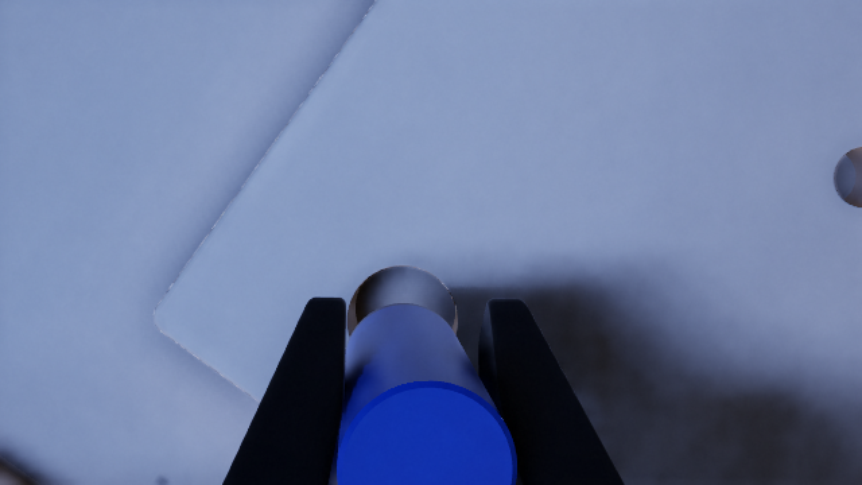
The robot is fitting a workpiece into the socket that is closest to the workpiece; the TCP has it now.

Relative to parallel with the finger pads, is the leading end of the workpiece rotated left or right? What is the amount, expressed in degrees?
0.3° right

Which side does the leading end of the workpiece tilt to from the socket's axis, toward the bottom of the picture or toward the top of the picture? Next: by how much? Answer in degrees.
0.4° up

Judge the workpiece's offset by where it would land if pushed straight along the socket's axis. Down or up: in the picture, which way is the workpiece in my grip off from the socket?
down

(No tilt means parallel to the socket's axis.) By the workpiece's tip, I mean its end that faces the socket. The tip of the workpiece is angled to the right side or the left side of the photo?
It is angled to the left side.

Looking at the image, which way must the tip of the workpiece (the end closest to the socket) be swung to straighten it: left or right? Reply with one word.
right
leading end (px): (403, 360)
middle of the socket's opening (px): (402, 320)
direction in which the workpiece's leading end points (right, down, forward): [-0.07, -0.08, 0.99]
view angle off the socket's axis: 8.8°

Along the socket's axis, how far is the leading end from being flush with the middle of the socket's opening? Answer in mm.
Unclear when looking along the axis: probably 4 to 20 mm. A look from the side would help.
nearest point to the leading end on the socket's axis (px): (398, 336)
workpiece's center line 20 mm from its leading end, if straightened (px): (396, 391)
